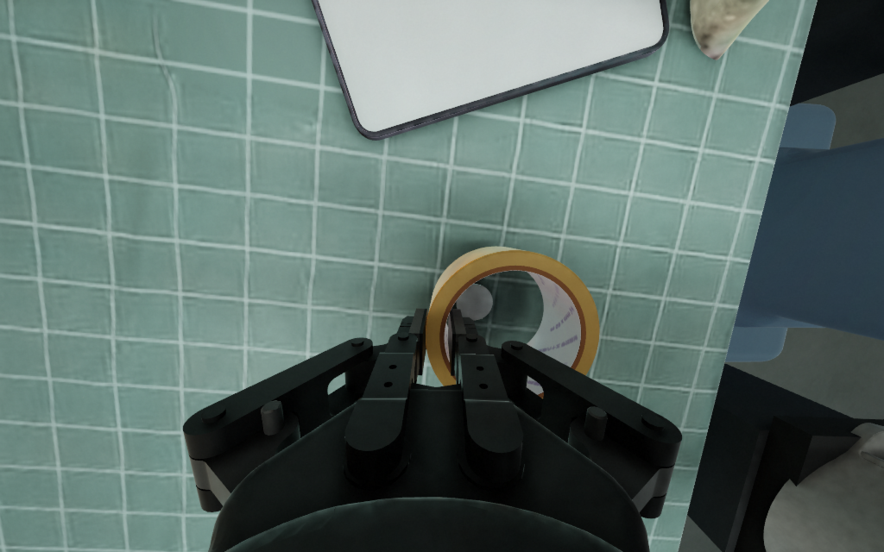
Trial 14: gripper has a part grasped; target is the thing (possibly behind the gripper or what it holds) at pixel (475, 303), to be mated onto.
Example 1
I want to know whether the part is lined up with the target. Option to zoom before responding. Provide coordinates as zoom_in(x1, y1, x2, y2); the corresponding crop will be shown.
zoom_in(410, 200, 590, 380)
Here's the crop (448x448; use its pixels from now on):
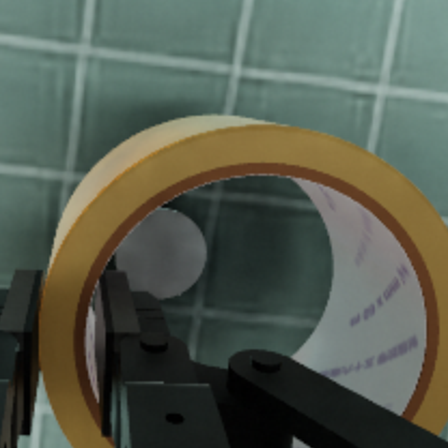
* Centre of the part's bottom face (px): (209, 272)
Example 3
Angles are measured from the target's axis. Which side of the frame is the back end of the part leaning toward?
Left
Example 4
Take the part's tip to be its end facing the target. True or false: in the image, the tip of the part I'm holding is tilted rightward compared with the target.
True
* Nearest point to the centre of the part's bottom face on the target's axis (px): (166, 261)
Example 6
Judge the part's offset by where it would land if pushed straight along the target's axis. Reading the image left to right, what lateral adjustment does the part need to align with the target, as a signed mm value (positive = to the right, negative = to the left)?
-13 mm
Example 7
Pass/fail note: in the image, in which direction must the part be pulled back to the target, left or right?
Left
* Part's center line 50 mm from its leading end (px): (250, 335)
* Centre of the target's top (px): (162, 256)
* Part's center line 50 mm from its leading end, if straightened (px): (266, 335)
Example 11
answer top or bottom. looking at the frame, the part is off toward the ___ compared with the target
bottom
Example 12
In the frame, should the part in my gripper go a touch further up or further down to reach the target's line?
up
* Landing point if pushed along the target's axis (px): (203, 266)
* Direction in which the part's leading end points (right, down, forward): [0.01, -0.15, 0.99]
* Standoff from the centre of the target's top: 7 mm
